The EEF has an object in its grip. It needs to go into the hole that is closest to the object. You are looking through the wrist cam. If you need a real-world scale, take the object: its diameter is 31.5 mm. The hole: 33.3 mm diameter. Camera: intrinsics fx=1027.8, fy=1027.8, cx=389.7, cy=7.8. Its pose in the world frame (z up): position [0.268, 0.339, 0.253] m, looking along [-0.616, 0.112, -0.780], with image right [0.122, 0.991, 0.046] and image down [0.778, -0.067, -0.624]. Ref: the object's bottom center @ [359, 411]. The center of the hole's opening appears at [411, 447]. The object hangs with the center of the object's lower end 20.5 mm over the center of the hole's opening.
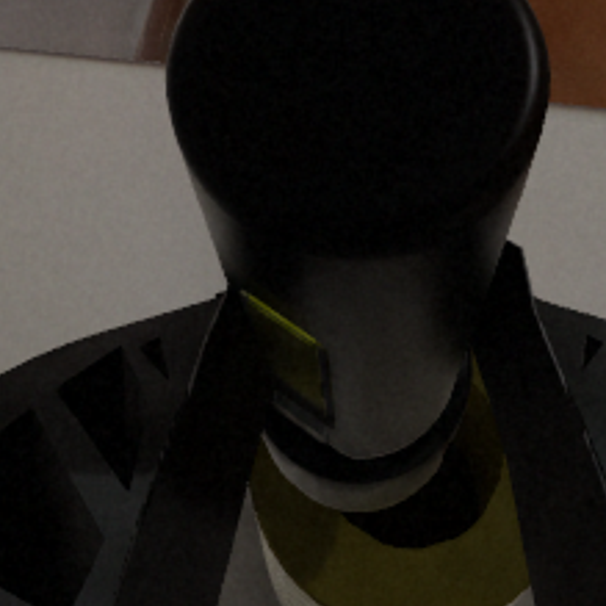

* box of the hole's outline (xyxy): [319, 356, 502, 549]
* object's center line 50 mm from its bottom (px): [359, 331]
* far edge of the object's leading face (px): [374, 319]
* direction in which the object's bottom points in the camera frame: [-0.02, 0.53, 0.85]
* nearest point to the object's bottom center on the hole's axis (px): [419, 411]
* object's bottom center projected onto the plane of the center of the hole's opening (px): [357, 447]
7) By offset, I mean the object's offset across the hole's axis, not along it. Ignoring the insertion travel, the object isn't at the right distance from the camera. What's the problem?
It's too close to the camera.
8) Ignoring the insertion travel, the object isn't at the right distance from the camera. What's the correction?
Move it farther from the camera.
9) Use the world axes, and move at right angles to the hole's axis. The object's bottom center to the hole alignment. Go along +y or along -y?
+y
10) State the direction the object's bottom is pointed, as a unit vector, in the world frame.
[-0.11, 0.03, -0.99]
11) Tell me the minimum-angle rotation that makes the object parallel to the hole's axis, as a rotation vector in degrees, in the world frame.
[-2, -6, 0]
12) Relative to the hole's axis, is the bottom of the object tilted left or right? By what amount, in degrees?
0°
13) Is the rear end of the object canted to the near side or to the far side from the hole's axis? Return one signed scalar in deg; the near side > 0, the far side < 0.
7
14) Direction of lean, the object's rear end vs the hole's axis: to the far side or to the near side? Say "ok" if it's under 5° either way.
near side
